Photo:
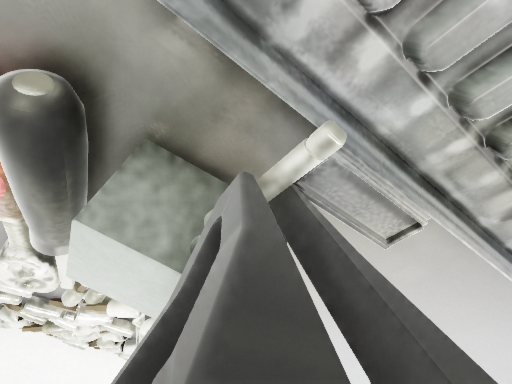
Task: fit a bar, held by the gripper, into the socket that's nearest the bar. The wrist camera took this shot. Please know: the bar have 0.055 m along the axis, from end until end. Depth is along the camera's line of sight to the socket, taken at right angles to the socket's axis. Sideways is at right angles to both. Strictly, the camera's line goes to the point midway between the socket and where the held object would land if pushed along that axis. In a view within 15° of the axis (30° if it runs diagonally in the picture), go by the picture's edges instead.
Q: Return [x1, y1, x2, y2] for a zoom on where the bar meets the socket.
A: [90, 130, 320, 360]
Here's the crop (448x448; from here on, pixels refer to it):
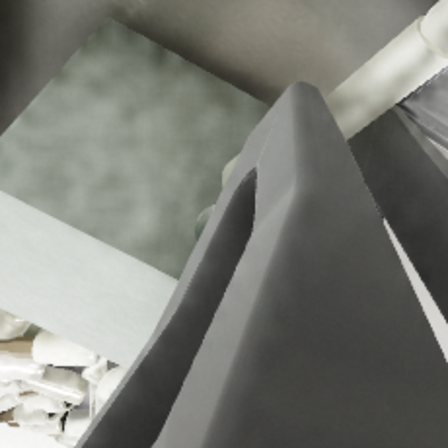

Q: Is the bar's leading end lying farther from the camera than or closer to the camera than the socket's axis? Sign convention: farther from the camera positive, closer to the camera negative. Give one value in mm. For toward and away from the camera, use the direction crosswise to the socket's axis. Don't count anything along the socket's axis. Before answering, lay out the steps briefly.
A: Leading end at (248, 189), socket at (240, 239)
Gap along the axis ≈ 1.7 mm
Pushed straight in, it lands at (244, 194)
Its miss has a component of 38.8 px farther from the camera
Scale that way ≈ 4.88 px/mm
Offset = 38.8 / 4.88 = 8.0 mm
Answer: 8.0

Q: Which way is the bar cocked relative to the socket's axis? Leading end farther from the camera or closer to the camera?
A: Farther

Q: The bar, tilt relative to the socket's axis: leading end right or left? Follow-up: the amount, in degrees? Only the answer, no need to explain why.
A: Left, 9°
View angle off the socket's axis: 34°
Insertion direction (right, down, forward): [-0.43, 0.58, 0.69]
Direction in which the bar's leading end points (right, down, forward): [-0.54, 0.46, 0.70]
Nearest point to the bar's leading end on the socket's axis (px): (243, 234)
